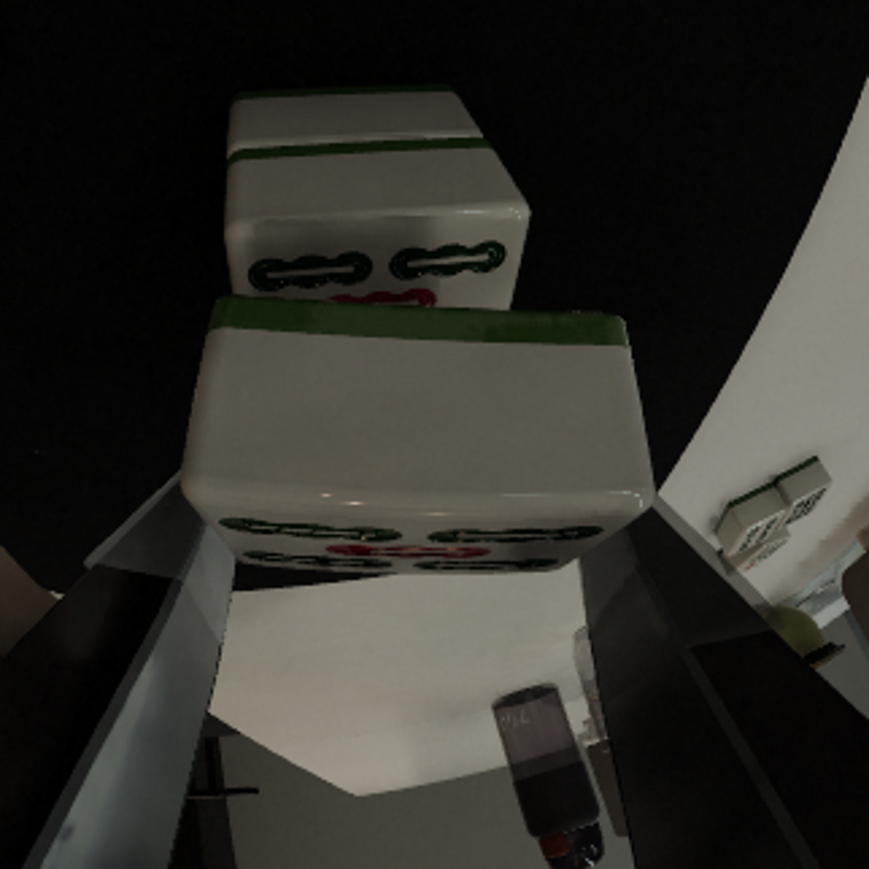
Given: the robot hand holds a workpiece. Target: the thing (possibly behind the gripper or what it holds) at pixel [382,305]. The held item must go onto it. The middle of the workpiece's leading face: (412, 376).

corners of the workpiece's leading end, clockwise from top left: (210, 287), (630, 308), (550, 430), (249, 418)
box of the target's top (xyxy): [227, 209, 538, 386]
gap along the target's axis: 20 mm
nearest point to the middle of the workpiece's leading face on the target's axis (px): (410, 408)
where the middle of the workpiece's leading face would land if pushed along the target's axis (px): (383, 272)
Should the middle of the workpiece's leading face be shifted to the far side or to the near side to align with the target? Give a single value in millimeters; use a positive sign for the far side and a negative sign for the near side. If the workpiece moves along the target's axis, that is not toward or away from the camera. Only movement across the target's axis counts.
6
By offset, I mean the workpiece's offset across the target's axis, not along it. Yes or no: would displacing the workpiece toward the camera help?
No
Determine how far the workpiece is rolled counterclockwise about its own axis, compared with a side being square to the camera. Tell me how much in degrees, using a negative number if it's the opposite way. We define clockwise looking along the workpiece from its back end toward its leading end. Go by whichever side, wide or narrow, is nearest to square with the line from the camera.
-5
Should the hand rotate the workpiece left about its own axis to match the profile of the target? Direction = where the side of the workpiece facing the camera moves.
no
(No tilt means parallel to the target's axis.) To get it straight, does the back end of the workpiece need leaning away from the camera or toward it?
Toward the camera
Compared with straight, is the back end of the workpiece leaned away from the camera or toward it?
Away from the camera
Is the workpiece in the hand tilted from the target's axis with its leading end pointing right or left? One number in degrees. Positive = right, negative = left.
14
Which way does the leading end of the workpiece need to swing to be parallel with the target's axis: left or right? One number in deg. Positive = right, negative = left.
-14
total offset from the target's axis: 7 mm
